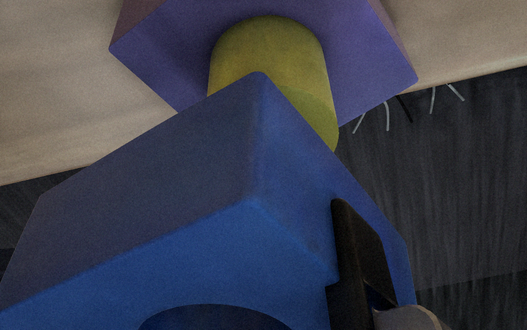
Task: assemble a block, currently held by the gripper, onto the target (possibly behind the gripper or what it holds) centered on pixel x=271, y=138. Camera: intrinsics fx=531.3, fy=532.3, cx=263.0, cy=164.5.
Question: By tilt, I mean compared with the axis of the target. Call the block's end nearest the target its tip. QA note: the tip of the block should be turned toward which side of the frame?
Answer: Left
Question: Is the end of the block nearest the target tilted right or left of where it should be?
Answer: right
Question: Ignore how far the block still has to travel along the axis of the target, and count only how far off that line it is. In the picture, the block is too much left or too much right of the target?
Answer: Too much left
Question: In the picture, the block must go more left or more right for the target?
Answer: More right
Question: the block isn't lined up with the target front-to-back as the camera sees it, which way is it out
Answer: back, away from the camera
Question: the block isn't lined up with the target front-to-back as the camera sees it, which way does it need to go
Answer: forward, toward the camera
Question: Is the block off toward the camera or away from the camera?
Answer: away from the camera
